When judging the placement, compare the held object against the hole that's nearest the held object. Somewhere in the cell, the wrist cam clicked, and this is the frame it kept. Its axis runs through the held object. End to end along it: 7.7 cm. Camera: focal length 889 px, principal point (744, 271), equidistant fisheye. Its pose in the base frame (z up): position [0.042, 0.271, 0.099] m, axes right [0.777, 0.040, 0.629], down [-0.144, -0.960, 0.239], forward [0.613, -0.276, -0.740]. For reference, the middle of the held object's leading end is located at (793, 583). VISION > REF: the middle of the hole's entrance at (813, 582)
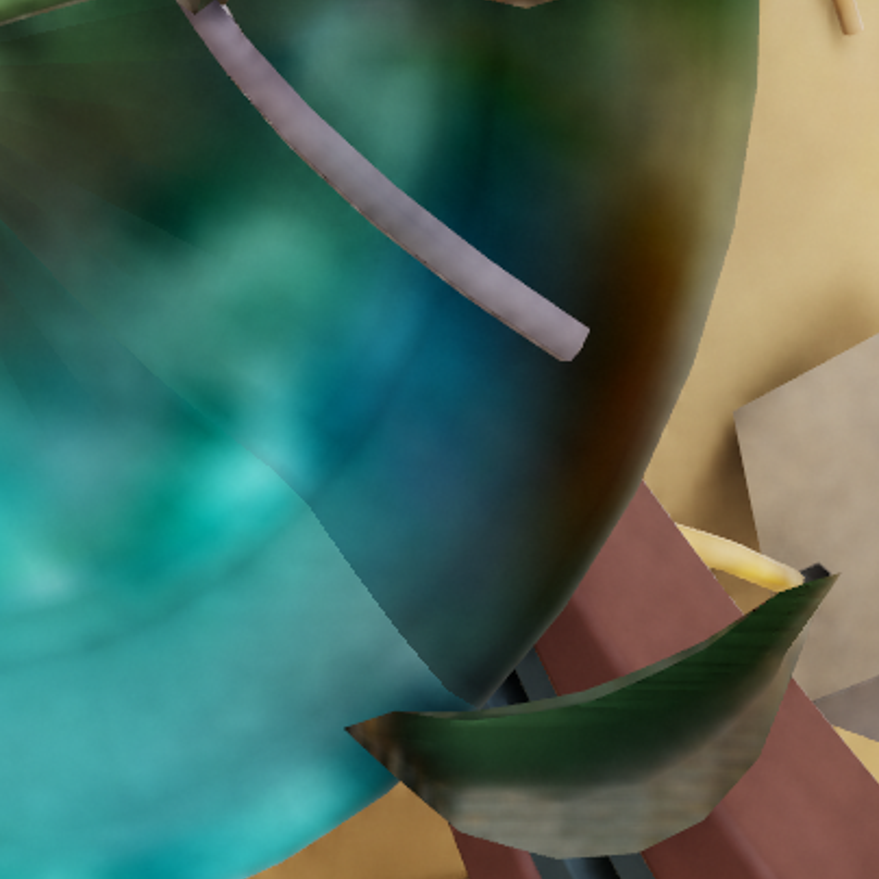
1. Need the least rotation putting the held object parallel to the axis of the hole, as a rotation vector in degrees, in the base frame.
[2, 2, -7]

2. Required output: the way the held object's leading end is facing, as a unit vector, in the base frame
[0.79, -0.61, 0.06]

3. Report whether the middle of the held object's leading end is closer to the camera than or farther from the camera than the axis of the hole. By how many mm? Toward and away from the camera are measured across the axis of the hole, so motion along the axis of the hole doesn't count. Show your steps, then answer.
Leading end at (793, 583), hole at (813, 582)
Gap along the axis ≈ 0.4 mm
Pushed straight in, it lands at (794, 584)
Its miss has a component of 14.4 px farther from the camera
Scale that way ≈ 6.08 px/mm
Offset = 14.4 / 6.08 = 2.4 mm
So: 2.4 mm farther

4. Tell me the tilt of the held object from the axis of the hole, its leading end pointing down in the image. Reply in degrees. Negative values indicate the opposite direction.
-7

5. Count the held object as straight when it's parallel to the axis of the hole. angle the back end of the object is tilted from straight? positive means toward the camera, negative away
-4°

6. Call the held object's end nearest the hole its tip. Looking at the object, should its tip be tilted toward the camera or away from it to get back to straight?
away
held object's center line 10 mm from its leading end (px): (746, 564)
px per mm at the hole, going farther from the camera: 6.1
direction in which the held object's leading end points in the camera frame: [0.63, 0.48, 0.61]
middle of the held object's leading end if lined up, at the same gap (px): (811, 581)
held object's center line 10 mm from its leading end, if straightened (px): (754, 558)
